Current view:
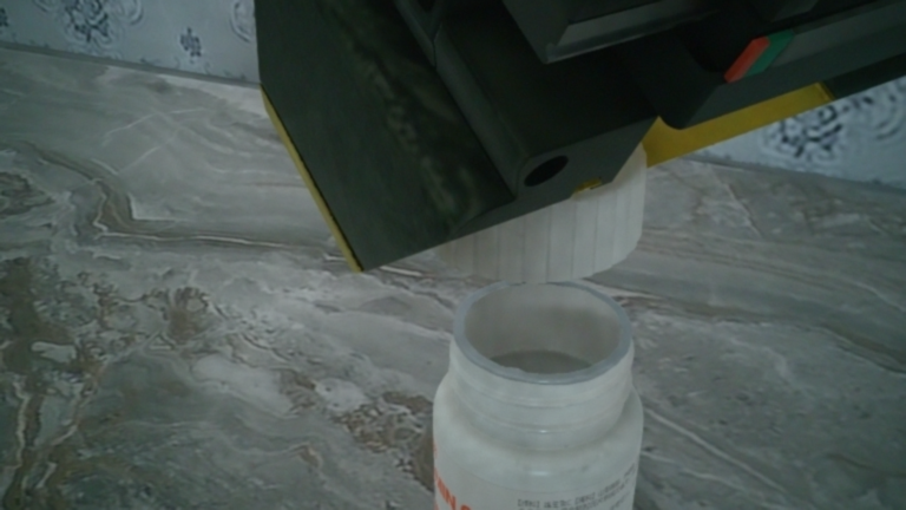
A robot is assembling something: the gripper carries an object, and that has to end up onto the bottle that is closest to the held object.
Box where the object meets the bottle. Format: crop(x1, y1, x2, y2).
crop(360, 100, 770, 510)
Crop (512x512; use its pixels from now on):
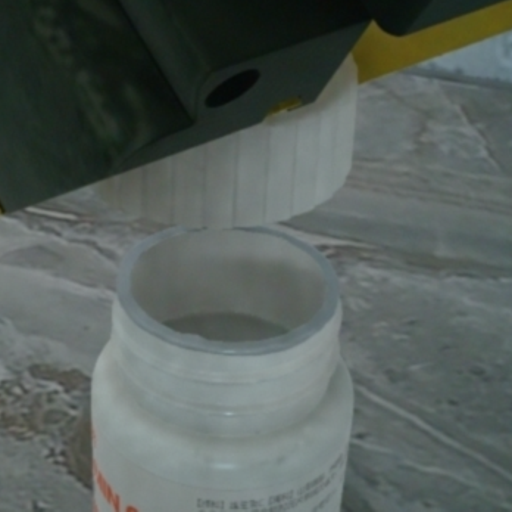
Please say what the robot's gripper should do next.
Move the object 3.5 mm right. Then push it straight on.
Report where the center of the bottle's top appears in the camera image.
(227, 280)
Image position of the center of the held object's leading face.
(210, 151)
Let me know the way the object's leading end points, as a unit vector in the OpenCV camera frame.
[0.01, 0.84, 0.54]
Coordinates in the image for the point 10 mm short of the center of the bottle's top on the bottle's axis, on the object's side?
(230, 227)
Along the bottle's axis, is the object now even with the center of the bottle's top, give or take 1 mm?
No
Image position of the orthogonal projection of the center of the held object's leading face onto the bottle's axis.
(234, 152)
